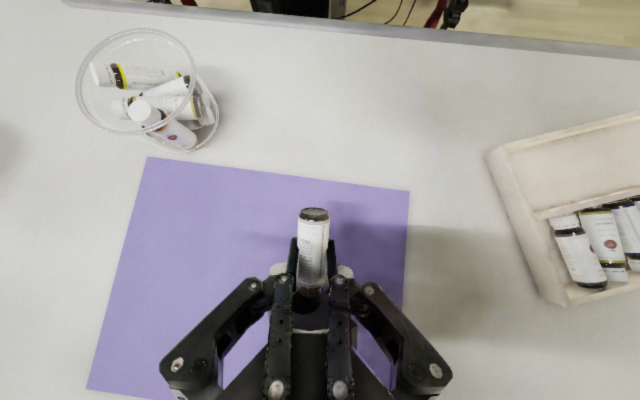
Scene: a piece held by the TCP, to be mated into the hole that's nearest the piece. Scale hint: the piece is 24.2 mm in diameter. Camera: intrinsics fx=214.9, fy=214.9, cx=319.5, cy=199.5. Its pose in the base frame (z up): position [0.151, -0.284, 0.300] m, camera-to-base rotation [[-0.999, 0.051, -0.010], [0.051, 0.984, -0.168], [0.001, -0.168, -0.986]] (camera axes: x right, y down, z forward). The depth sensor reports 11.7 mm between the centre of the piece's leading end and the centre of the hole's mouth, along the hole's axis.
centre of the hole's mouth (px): [304, 301]

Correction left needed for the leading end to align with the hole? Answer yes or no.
yes

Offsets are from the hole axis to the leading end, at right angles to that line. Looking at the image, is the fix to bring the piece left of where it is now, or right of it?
The fix is to bring it left.

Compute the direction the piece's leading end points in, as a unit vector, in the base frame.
[0.11, 0.90, -0.41]

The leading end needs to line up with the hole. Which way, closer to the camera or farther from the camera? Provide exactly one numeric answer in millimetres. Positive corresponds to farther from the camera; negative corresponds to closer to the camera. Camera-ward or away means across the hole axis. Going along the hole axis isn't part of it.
1

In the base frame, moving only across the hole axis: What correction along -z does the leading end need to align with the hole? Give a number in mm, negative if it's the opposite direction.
0
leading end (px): [310, 290]

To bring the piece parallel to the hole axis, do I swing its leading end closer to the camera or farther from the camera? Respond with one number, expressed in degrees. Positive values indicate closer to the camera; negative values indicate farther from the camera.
-3

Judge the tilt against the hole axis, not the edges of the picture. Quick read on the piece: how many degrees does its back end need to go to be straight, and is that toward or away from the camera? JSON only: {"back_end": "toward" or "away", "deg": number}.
{"back_end": "toward", "deg": 3}
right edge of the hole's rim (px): [320, 299]
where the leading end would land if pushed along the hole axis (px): [310, 301]

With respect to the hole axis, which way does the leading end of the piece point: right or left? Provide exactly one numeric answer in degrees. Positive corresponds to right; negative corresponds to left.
-6

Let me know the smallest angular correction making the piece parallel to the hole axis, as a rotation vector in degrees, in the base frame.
[-3, 3, 5]

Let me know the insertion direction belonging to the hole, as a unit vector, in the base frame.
[0.01, 0.88, -0.47]
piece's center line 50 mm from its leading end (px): [313, 235]
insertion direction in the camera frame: [0.04, 0.95, 0.31]
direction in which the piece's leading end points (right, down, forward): [-0.06, 0.97, 0.25]
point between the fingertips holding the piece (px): [312, 246]
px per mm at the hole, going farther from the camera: 0.9
